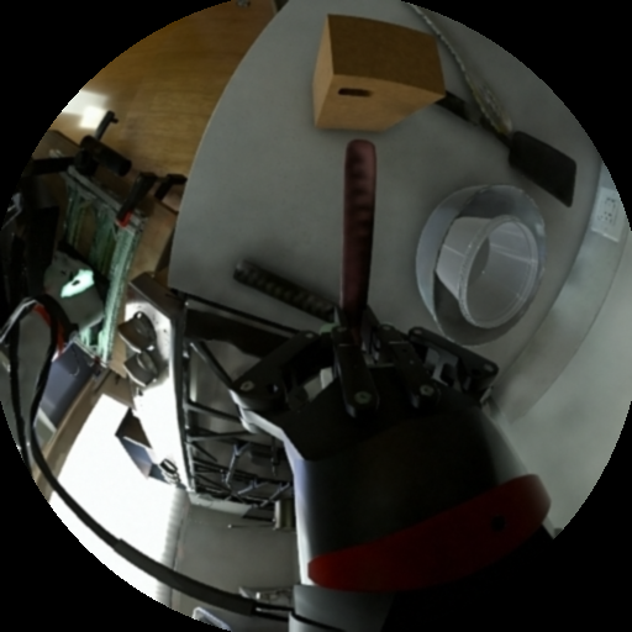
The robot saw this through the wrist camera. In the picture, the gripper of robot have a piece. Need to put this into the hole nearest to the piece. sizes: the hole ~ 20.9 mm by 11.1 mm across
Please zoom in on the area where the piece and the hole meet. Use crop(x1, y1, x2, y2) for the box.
crop(270, 60, 470, 260)
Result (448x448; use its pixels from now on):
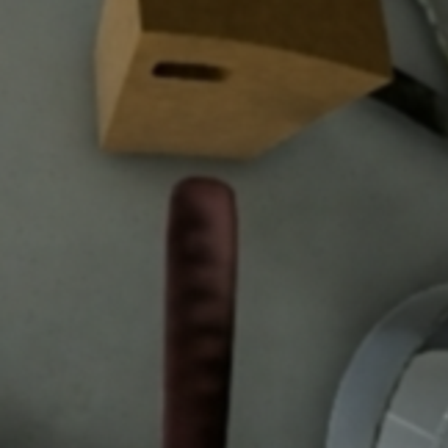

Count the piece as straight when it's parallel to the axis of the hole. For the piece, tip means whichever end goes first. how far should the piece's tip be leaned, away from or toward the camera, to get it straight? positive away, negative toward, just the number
+4°

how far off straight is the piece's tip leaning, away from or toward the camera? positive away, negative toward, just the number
-4°

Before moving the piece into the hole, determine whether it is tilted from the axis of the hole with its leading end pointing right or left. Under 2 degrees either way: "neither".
neither

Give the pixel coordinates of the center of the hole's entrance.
(192, 71)

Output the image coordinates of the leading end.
(201, 178)

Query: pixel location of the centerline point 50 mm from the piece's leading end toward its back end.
(200, 355)

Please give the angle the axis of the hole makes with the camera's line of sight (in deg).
64 degrees

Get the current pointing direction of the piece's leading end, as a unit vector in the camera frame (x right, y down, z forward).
[-0.03, -0.82, -0.57]

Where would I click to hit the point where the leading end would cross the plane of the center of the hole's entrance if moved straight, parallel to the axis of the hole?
(194, 72)

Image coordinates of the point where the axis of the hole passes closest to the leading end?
(199, 178)
